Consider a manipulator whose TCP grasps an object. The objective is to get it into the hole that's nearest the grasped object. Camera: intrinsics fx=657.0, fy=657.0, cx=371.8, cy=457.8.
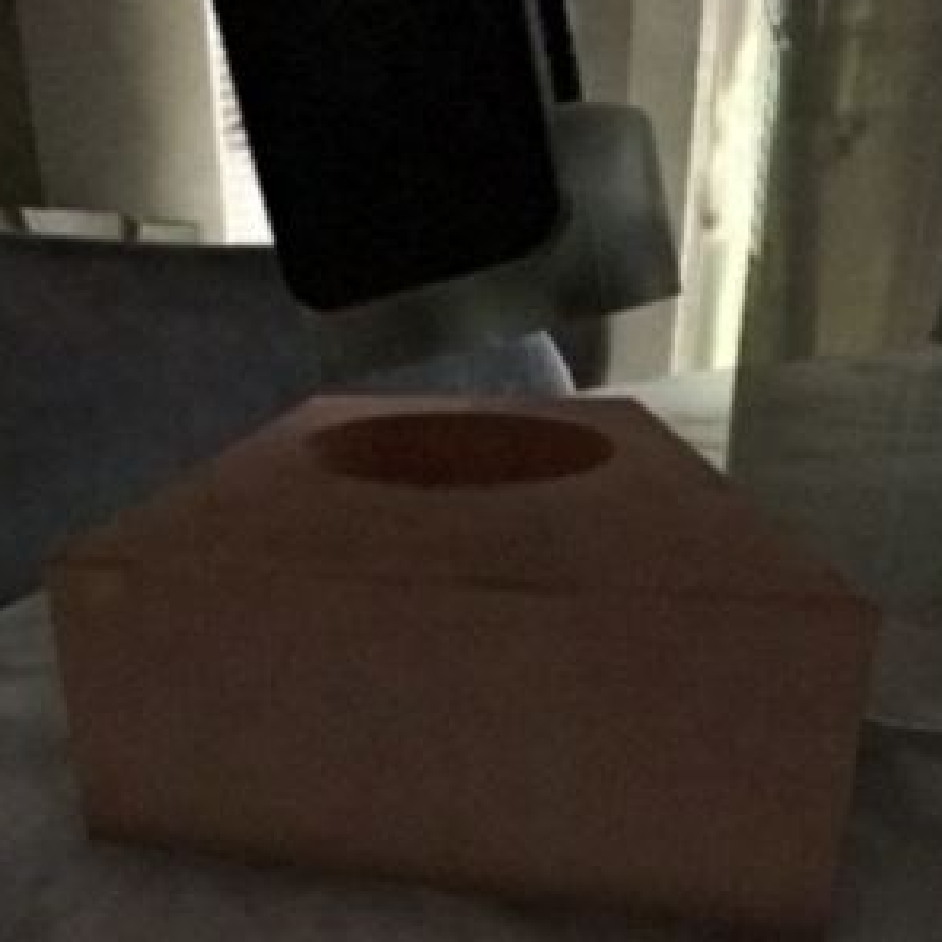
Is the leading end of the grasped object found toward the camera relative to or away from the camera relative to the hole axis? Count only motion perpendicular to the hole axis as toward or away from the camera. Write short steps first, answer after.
Bottom at [492, 341], hole at [451, 440]
Gap along the axis ≈ 12.3 mm
Pushed straight in, it lands at [490, 455]
Its miss has a component of 14.0 px toward the camera
Scale that way ≈ 2.07 px/mm
Offset = 14.0 / 2.07 = 6.8 mm
Answer: toward
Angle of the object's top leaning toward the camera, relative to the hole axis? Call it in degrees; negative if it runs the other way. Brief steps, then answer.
If it were straight, the object would be seen about 85° from end-on
It's seen about 89° from end-on
Its top leans 89 - 85 = 4° away from the camera, so its bottom points toward the camera
Answer: -4
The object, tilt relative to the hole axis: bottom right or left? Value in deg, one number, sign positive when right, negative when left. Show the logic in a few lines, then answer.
Bottom at [492, 341]
10 mm back along its center line: [471, 245]
If it were straight, that would be at [494, 241]
The difference has a component of 22.8 px left
At about 9.95 px/mm, that's 22.8 / 9.95 = 2.3 mm
Its top leans asin(2.3 / 10) = 13° that way, so its bottom points right
Answer: 13
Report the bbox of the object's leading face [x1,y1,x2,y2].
[323, 294, 682, 383]
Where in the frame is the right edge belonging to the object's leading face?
[674, 295]
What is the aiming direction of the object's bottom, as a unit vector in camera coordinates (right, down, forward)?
[0.24, 0.96, 0.14]
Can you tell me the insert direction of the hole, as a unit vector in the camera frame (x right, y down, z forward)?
[0.03, 0.97, 0.25]
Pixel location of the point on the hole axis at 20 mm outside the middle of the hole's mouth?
[452, 268]
